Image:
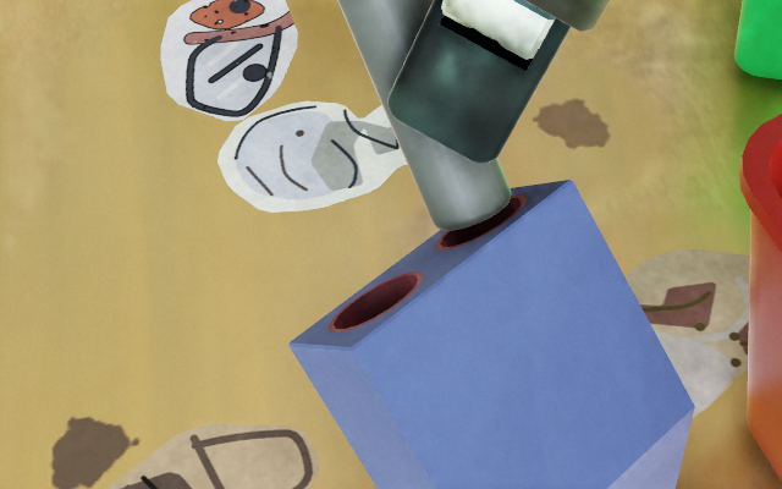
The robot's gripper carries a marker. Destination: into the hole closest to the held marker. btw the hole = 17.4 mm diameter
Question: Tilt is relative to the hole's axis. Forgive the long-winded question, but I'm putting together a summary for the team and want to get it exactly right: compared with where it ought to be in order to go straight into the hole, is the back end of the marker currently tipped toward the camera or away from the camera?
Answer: Toward
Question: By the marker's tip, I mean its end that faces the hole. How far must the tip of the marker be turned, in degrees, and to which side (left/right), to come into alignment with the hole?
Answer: 7 degrees, right
